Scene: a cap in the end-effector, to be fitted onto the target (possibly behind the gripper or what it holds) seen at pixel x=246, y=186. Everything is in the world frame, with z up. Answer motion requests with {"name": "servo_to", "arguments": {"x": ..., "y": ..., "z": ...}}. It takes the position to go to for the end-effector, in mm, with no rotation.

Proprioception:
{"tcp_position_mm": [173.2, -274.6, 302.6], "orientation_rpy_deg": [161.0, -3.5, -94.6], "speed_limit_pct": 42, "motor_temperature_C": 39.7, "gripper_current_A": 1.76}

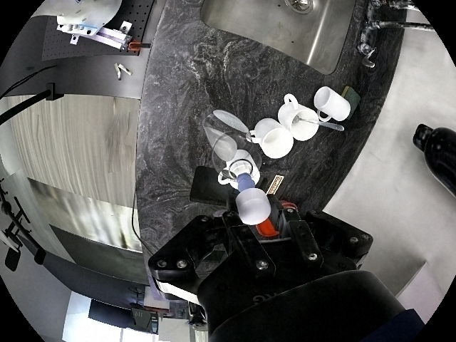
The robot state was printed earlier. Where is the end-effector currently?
[173.2, -274.6, 302.6]
